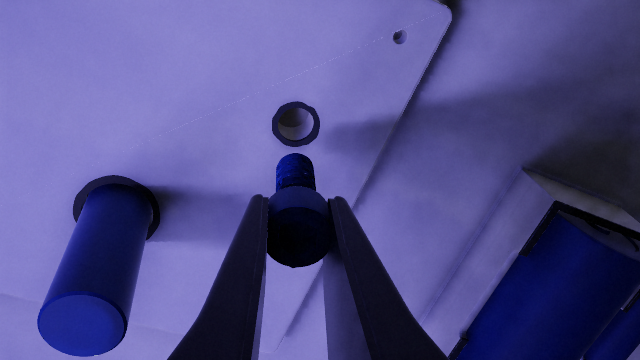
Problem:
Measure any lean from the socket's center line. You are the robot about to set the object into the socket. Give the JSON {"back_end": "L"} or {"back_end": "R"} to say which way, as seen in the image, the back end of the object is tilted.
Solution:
{"back_end": "L"}

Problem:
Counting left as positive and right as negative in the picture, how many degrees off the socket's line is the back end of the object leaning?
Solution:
6°

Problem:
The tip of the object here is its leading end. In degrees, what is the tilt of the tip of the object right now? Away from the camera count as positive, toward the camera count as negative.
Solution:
+2°

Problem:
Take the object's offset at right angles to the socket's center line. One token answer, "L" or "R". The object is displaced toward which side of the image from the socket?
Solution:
L

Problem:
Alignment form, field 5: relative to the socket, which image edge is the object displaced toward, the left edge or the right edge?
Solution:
Left edge

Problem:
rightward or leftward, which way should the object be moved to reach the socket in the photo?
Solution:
rightward

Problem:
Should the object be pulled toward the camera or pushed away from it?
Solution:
pulled

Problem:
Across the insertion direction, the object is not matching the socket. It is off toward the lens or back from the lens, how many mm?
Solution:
Back from the lens, 2.7 mm.

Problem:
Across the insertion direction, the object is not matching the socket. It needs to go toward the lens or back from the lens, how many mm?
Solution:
Toward the lens, 2.7 mm.
